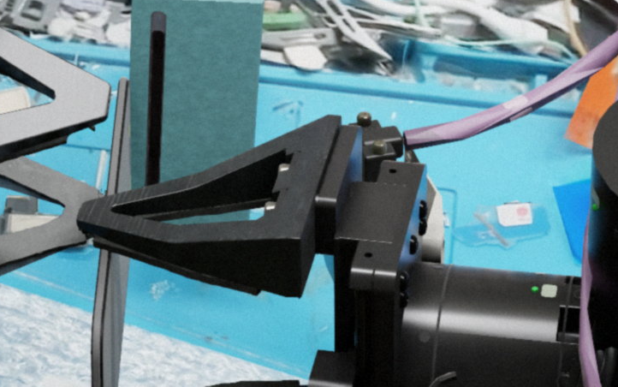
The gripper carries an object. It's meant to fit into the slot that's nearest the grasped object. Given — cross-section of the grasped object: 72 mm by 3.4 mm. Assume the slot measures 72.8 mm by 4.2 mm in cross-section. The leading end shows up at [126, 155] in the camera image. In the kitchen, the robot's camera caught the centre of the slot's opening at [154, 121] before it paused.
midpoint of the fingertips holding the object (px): [91, 321]
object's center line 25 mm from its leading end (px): [121, 196]
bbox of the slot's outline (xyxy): [145, 30, 164, 208]
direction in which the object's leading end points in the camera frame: [-0.01, -0.57, 0.82]
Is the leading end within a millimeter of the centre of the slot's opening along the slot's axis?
yes
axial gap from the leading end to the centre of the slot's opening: 0 mm
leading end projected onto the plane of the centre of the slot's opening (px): [126, 154]
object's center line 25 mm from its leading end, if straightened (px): [122, 197]
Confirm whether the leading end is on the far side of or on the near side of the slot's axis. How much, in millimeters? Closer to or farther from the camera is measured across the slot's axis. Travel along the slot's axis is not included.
14 mm to the far side
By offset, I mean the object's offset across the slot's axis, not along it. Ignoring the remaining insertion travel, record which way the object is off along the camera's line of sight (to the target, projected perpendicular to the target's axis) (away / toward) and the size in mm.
Away, 14 mm
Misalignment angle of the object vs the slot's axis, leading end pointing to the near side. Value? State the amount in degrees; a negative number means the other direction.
-1
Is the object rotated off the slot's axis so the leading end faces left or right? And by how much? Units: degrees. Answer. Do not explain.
1° right
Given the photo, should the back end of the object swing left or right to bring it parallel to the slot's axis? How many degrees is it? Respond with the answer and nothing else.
1° right
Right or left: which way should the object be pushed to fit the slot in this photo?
It should be pushed to the right.
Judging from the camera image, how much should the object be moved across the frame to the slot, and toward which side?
9 mm toward the right
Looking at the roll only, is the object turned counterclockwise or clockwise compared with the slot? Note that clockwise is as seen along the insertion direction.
counterclockwise
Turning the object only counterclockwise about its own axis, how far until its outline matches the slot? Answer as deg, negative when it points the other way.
-2
